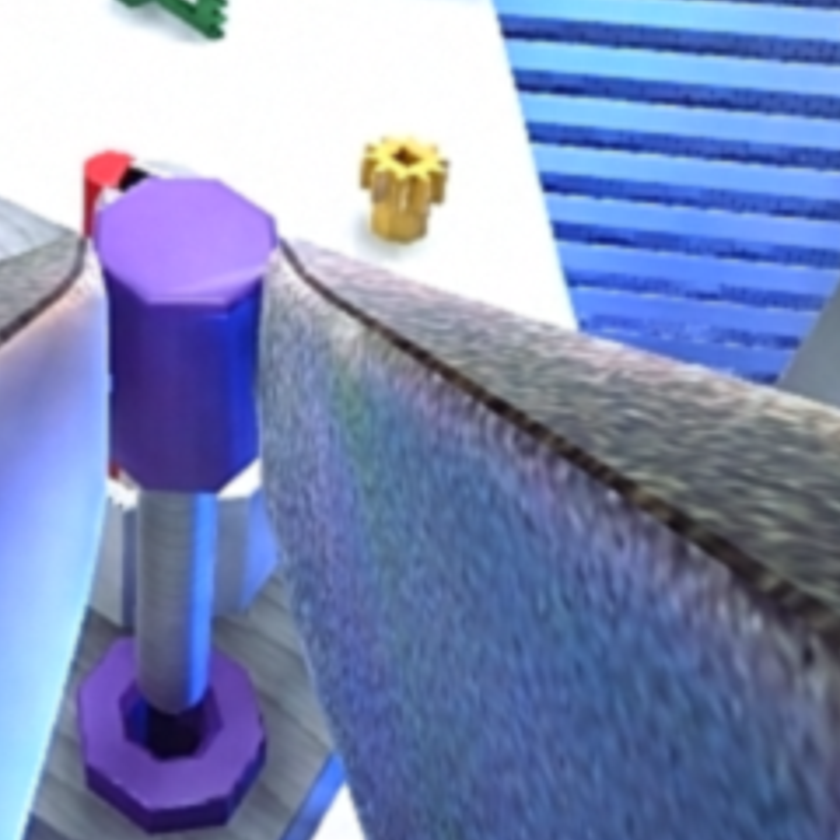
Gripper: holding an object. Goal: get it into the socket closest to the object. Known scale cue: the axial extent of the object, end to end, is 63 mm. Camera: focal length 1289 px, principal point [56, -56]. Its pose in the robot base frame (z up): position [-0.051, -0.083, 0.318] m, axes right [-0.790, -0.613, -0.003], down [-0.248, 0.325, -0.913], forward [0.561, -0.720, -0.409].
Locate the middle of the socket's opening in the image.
[170, 712]
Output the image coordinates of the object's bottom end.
[170, 694]
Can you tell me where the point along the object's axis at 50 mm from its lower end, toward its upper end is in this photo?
[182, 353]
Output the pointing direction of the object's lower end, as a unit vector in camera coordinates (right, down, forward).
[0.03, 0.85, 0.53]
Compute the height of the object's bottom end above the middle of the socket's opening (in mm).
2 mm
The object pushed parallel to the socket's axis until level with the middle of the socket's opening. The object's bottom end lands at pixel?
[169, 707]
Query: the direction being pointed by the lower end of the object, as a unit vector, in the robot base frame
[0.06, -0.12, -0.99]
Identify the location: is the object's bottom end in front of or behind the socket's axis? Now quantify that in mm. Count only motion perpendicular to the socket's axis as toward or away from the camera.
behind, 1 mm
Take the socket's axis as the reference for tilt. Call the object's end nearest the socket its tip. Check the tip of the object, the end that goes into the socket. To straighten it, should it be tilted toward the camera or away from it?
Toward the camera
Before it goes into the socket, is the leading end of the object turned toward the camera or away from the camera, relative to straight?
away
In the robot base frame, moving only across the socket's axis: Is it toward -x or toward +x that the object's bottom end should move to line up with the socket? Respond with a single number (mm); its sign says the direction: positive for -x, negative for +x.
0
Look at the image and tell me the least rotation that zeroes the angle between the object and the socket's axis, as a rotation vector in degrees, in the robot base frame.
[7, 4, 0]
